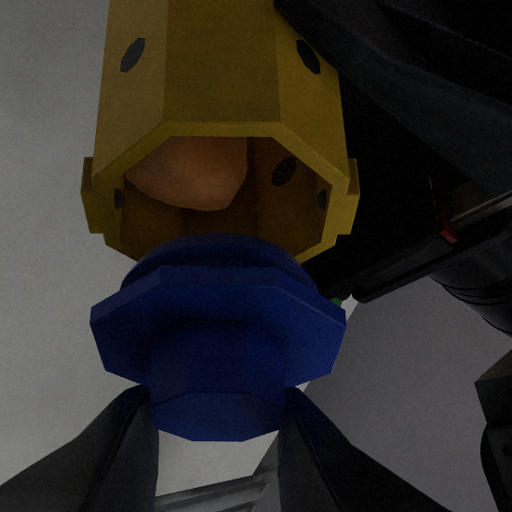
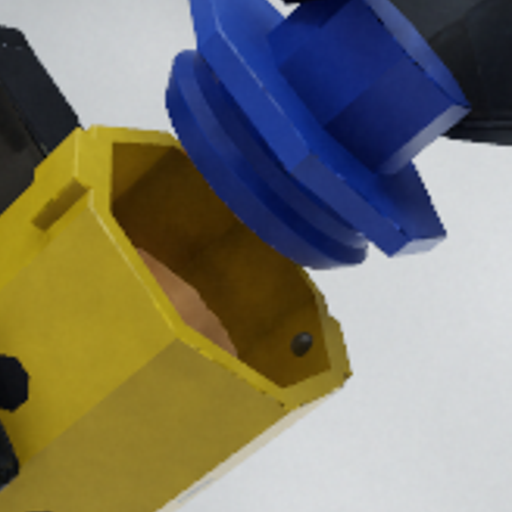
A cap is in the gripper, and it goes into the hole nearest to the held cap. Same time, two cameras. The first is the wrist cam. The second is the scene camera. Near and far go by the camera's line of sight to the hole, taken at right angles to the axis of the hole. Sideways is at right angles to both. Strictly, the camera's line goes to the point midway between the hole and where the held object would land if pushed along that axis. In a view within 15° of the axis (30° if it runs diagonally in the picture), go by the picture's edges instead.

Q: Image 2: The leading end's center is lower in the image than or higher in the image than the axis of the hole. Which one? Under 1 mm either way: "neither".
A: Higher
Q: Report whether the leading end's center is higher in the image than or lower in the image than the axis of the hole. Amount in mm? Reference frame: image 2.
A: Higher, 6.2 mm
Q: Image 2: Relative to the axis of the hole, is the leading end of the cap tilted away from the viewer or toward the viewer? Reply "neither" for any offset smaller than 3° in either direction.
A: neither
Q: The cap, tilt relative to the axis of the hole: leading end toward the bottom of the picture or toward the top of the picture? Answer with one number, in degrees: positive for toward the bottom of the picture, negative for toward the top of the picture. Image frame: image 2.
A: 0
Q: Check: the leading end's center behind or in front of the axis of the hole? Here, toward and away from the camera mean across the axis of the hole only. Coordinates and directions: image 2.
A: Behind
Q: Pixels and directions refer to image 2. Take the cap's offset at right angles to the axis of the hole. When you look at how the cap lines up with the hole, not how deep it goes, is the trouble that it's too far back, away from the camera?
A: Yes
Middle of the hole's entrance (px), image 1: (220, 214)
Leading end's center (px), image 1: (219, 283)
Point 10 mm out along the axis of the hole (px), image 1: (220, 257)
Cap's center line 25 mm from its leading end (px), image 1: (217, 399)
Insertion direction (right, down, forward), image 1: [-0.01, -0.88, 0.48]
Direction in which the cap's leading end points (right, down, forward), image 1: [0.00, -0.89, 0.45]
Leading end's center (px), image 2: (252, 175)
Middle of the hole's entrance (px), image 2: (224, 258)
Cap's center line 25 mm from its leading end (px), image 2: (386, 57)
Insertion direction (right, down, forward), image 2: [-0.71, 0.59, 0.39]
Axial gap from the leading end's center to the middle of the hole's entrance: 6.9 mm
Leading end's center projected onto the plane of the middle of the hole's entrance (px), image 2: (218, 205)
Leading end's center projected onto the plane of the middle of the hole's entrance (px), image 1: (219, 255)
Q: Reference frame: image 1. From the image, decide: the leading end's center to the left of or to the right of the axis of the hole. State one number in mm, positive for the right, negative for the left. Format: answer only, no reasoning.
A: -0.3
